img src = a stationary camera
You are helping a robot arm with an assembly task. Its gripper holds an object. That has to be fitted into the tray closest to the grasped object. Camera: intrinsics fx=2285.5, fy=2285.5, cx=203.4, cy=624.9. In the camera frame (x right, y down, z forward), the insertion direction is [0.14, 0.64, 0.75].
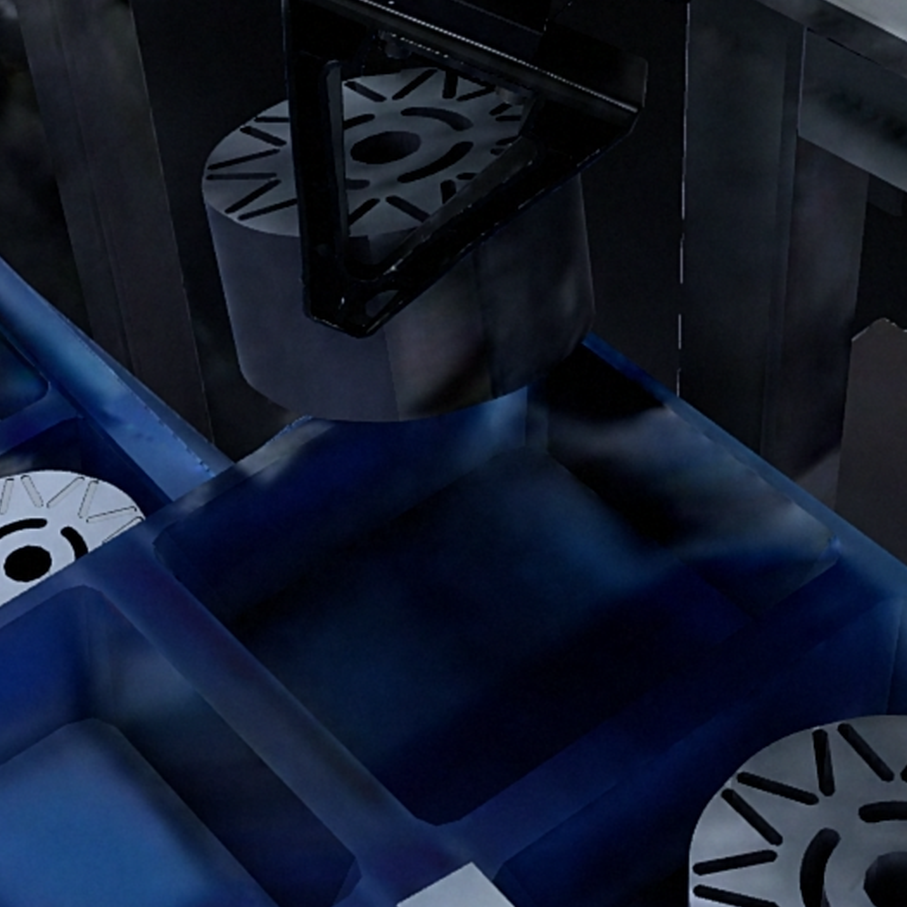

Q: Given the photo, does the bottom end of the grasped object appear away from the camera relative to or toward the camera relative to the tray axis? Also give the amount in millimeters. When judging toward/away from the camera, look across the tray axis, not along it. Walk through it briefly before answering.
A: Bottom at (415, 325), tray at (487, 546)
Gap along the axis ≈ 29.4 mm
Pushed straight in, it lands at (424, 426)
Its miss has a component of 125.0 px away from the camera
Scale that way ≈ 3.41 px/mm
Offset = 125.0 / 3.41 = 36.7 mm
Answer: away, 36.7 mm
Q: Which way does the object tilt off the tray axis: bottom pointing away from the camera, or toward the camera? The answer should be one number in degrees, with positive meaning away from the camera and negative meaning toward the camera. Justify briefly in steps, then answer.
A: If it were straight, the object would be seen about 48° from end-on
It's seen about 61° from end-on
Its top leans 61 - 48 = 13° away from the camera, so its bottom points toward the camera
Answer: -13
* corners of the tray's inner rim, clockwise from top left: (139, 542), (531, 304), (858, 549), (434, 838)
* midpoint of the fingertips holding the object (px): (364, 227)
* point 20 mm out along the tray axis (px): (483, 479)
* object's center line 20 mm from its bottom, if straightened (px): (408, 252)
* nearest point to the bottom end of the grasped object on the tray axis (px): (481, 446)
